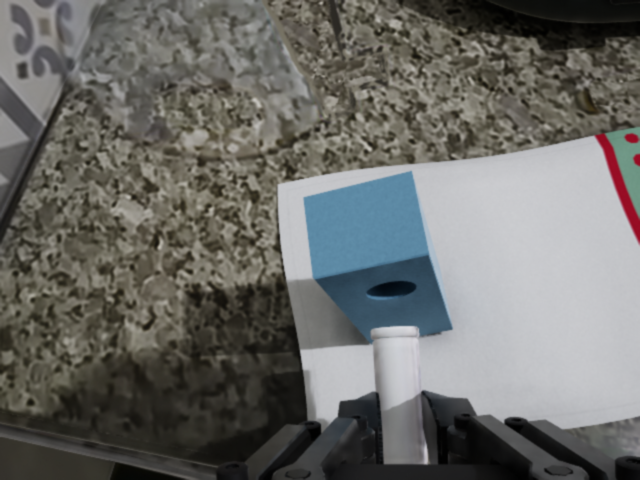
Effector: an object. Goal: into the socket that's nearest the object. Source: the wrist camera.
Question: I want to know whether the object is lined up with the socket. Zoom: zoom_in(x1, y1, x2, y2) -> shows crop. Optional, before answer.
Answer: zoom_in(260, 190, 550, 480)
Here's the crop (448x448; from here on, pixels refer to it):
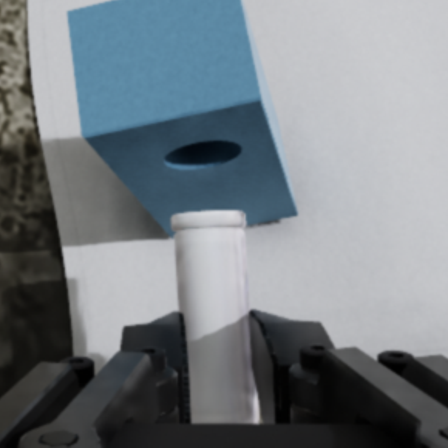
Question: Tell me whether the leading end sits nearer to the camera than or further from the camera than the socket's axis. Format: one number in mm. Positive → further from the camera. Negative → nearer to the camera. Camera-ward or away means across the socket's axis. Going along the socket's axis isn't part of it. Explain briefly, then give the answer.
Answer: Leading end at (207, 213), socket at (202, 155)
Gap along the axis ≈ 13.0 mm
Pushed straight in, it lands at (198, 164)
Its miss has a component of 8.1 px further from the camera
Scale that way ≈ 1.32 px/mm
Offset = 8.1 / 1.32 = 6.1 mm
Final answer: 6.1
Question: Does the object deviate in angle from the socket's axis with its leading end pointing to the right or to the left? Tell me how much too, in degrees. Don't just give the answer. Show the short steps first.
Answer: Leading end at (207, 213)
30 mm back along its center line: (216, 340)
If it were straight, that would be at (229, 337)
The difference has a component of 13.1 px to the left
At about 4.26 px/mm, that's 13.1 / 4.26 = 3.1 mm
Its tail end leans asin(3.1 / 30) = 6° that way, so its leading end points to the right
Final answer: right, 6°
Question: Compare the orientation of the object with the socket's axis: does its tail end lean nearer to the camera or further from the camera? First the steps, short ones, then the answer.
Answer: If it were straight, the object would be seen about 74° from end-on
It's seen about 85° from end-on
Its tail end leans 85 - 74 = 11° further from the camera, so its leading end points nearer to the camera
Final answer: further
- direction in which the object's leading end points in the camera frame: [-0.04, -0.97, 0.23]
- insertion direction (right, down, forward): [-0.11, -0.90, 0.42]
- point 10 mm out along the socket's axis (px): (209, 194)
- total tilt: 13°
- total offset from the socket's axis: 6.3 mm
